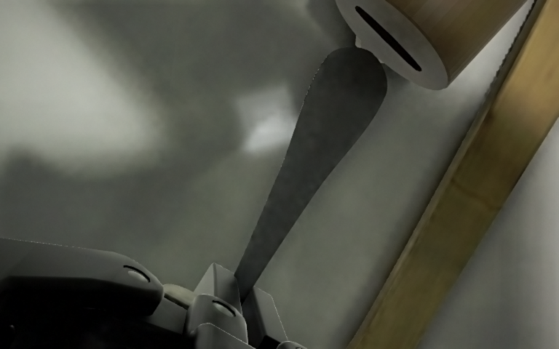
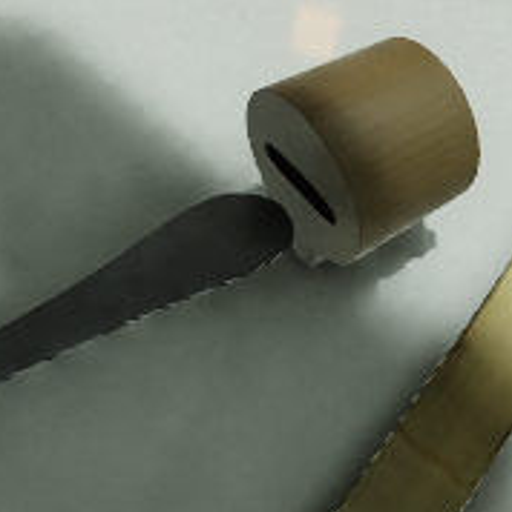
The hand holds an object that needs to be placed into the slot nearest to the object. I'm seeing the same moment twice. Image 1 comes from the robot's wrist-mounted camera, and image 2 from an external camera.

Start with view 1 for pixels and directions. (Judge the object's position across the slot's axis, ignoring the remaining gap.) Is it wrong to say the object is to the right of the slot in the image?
Yes
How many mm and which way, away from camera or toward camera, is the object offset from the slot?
6.6 mm away from the camera.
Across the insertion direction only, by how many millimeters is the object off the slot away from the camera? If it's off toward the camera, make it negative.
+6.6 mm
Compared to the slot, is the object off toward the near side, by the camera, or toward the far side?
Toward the far side, 6.6 mm.
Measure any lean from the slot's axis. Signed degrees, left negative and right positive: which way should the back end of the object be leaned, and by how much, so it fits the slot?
-12°
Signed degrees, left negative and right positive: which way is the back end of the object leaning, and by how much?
+12°
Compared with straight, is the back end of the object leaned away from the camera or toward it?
Toward the camera
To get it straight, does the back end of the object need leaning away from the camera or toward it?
Away from the camera
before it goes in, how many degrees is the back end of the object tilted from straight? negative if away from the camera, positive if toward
+14°
